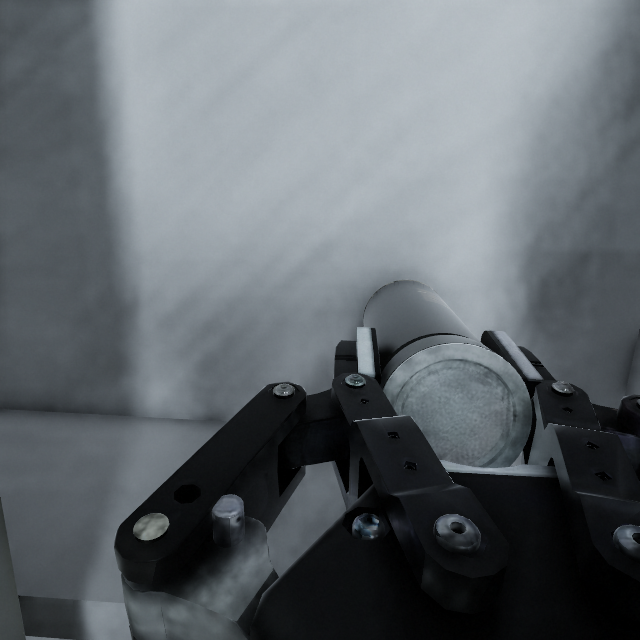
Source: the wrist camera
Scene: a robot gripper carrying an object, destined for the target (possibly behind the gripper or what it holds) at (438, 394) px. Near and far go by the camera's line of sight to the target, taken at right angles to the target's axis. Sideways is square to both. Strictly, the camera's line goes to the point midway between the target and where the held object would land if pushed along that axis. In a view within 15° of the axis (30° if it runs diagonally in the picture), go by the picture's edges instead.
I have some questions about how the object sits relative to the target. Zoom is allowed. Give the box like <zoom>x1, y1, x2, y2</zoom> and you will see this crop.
<zoom>350, 260, 600, 510</zoom>
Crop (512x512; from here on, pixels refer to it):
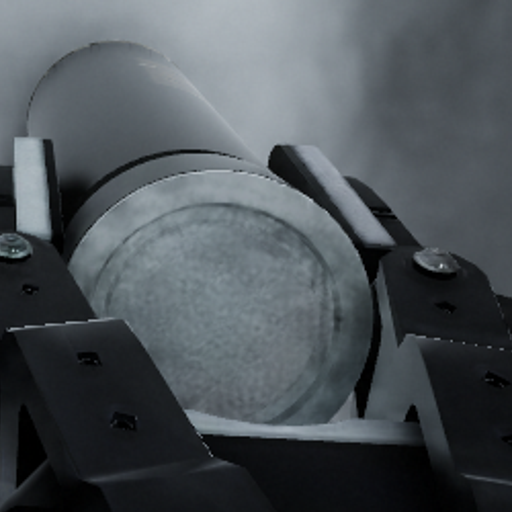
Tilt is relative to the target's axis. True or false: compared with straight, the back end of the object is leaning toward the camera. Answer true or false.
true
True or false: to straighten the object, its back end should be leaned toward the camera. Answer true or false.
false
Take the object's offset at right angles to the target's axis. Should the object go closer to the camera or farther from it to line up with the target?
Farther
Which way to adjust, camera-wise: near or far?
Far.
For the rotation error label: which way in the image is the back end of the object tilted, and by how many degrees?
Right, 2.8°
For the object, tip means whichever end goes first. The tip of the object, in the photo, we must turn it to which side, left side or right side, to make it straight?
right
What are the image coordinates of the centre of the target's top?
(181, 274)
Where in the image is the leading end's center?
(192, 293)
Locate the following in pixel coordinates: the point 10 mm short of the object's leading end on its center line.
(207, 317)
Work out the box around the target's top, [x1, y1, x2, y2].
[49, 149, 316, 391]
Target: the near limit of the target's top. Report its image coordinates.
(129, 159)
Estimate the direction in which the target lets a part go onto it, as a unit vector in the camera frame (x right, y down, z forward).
[0.06, -0.27, 0.96]
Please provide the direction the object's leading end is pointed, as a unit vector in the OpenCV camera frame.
[0.06, -0.14, 0.99]
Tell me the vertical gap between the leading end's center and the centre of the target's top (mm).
10.8
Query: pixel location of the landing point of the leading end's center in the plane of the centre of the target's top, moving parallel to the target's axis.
(178, 262)
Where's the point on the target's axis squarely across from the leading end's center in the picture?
(195, 306)
